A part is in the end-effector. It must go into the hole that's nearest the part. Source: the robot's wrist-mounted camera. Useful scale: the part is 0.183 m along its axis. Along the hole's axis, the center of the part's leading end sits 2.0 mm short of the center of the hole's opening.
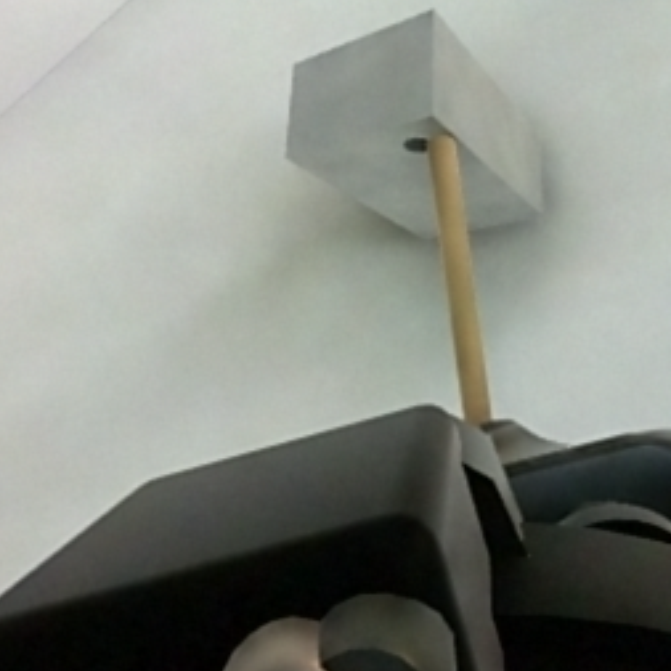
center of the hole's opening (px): [418, 145]
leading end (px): [440, 143]
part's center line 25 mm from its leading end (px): [453, 241]
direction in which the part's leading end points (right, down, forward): [-0.12, -0.93, 0.34]
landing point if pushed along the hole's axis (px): [440, 135]
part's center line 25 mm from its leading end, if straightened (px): [440, 242]
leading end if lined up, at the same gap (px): [418, 152]

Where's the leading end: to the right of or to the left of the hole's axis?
right

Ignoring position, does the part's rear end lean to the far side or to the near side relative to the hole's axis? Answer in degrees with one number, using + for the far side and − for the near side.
-1

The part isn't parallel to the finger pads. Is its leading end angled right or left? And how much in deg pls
7° right

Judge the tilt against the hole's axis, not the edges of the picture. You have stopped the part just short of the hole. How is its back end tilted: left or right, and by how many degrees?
Right, 7°

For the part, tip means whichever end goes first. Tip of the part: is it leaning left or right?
Left.

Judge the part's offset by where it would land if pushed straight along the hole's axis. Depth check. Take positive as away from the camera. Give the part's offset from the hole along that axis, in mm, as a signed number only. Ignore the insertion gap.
-5

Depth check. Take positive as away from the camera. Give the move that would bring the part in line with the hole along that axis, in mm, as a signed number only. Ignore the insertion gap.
+5
